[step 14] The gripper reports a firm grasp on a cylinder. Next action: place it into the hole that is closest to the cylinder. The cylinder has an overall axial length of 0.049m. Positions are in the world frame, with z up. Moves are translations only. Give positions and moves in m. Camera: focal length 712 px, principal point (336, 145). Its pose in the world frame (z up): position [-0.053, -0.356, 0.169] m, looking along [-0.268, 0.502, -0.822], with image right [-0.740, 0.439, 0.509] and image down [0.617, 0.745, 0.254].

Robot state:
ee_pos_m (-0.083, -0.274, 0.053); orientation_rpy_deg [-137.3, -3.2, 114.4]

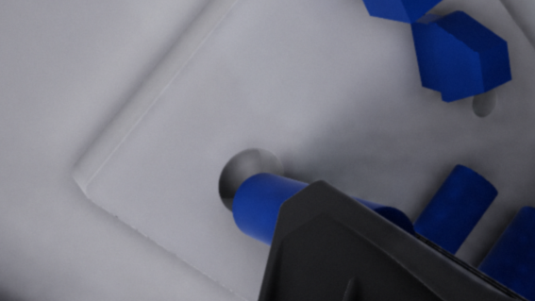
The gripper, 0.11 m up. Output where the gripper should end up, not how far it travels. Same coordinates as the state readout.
(-0.083, -0.274, 0.163)
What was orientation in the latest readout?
[-137.3, -3.2, 114.4]
